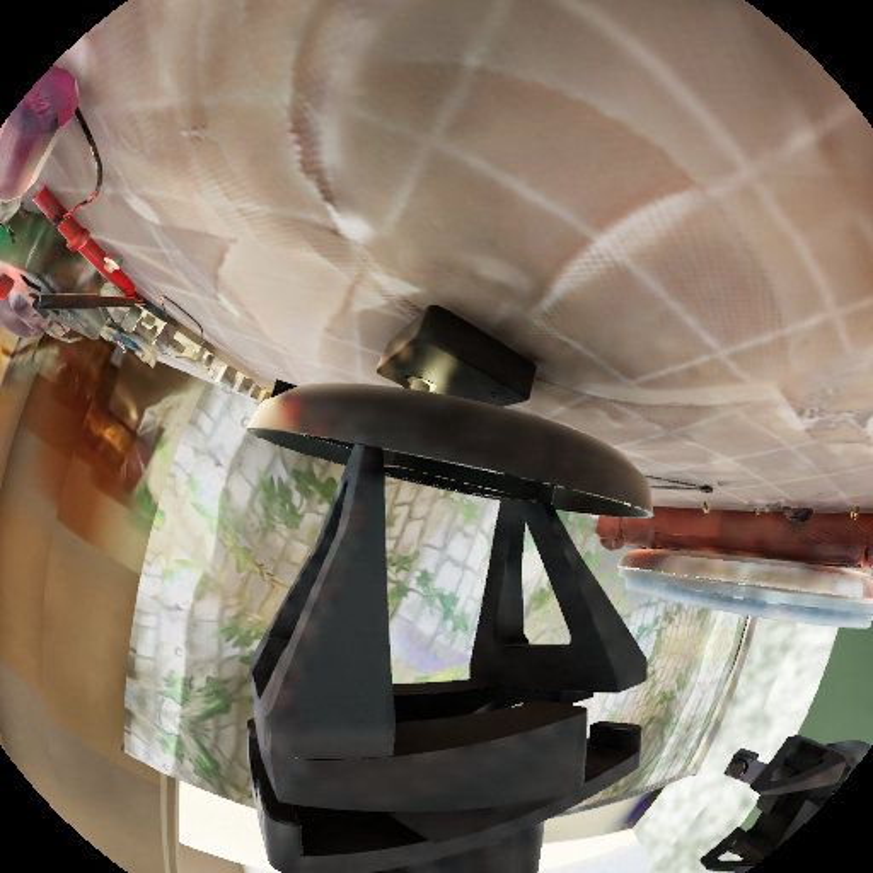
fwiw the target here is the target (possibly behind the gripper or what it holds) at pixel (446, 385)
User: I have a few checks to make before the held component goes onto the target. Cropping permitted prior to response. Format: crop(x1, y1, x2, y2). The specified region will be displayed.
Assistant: crop(220, 130, 730, 640)
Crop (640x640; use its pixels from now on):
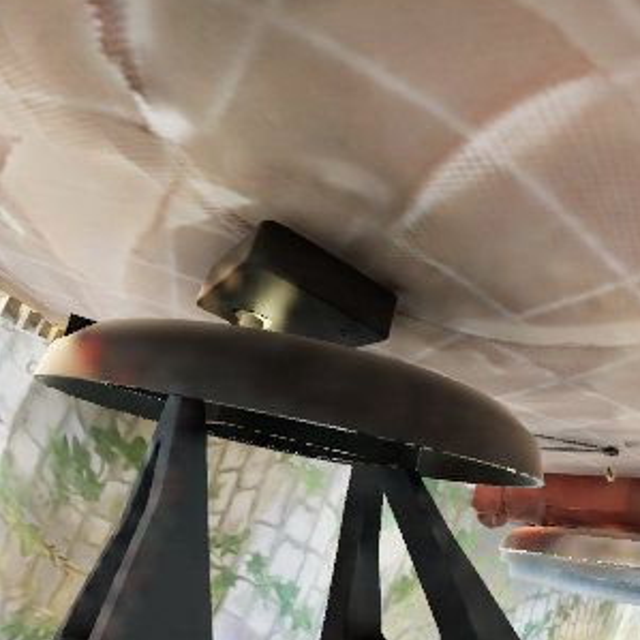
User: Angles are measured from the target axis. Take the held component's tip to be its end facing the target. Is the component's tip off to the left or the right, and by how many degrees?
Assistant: The left, 6°
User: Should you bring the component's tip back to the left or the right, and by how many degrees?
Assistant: The right, 6°
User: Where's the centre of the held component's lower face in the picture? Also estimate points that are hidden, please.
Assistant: (287, 391)
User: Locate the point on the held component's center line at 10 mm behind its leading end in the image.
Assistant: (279, 429)
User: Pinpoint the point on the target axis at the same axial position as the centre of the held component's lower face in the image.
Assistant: (261, 390)
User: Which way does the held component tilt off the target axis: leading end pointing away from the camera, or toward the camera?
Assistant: toward
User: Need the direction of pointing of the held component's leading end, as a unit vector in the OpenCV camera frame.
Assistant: [0.21, -0.96, 0.17]
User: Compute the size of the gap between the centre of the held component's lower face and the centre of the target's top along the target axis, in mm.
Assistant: 22.1 mm
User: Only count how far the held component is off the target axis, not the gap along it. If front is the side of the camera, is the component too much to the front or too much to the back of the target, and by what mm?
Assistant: Too much to the front, 8.4 mm.
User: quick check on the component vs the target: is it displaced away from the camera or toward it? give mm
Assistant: toward the camera, 8.4 mm
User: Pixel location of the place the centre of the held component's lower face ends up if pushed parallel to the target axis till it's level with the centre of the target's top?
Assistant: (311, 317)
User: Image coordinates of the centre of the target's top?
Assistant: (284, 321)
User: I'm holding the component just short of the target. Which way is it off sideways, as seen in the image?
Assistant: Right.
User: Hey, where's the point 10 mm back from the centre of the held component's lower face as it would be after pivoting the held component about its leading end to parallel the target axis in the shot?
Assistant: (276, 427)
